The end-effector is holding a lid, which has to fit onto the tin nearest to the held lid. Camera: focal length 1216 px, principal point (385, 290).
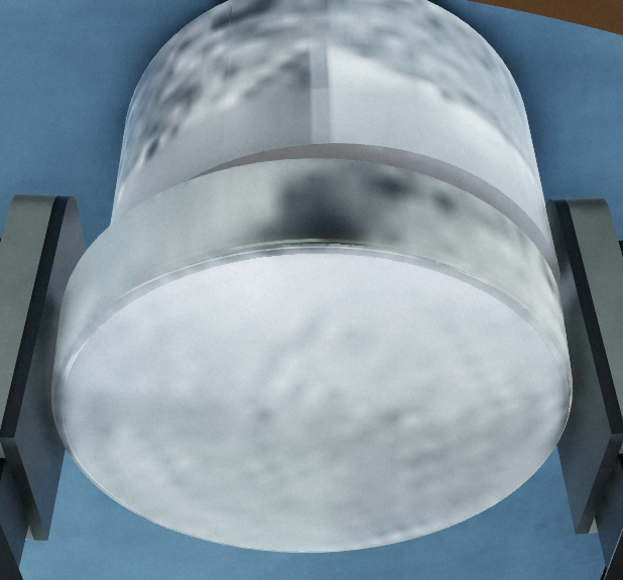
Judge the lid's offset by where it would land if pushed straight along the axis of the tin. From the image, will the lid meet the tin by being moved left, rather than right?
No

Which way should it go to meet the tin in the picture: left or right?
Right

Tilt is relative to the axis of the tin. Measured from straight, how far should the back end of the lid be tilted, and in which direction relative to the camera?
3°, toward the camera

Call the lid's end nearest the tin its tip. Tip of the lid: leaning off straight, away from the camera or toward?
Toward
